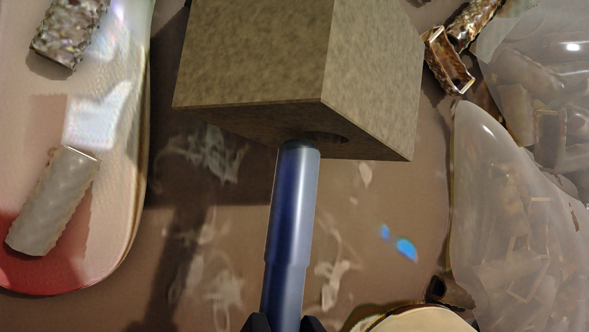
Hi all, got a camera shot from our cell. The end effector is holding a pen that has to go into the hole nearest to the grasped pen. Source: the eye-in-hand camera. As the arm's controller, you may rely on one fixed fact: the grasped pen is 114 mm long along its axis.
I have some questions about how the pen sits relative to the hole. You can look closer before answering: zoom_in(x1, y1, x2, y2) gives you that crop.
zoom_in(200, 60, 430, 290)
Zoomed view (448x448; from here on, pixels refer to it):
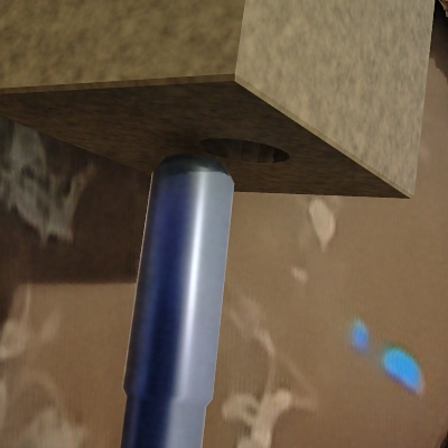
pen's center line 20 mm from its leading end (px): (179, 293)
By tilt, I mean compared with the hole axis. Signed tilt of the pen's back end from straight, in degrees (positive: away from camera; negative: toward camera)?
-6°
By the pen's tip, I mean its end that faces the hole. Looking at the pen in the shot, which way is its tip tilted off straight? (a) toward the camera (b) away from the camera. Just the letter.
b
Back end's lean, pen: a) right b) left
a
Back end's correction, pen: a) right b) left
b
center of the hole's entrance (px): (242, 151)
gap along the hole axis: 3.1 mm
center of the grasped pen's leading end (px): (194, 163)
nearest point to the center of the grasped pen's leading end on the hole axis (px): (240, 170)
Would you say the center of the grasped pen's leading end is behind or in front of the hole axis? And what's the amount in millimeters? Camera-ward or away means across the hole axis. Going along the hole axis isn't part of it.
0.5 mm in front
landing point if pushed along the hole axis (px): (197, 144)
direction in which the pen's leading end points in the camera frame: [0.12, -0.96, 0.23]
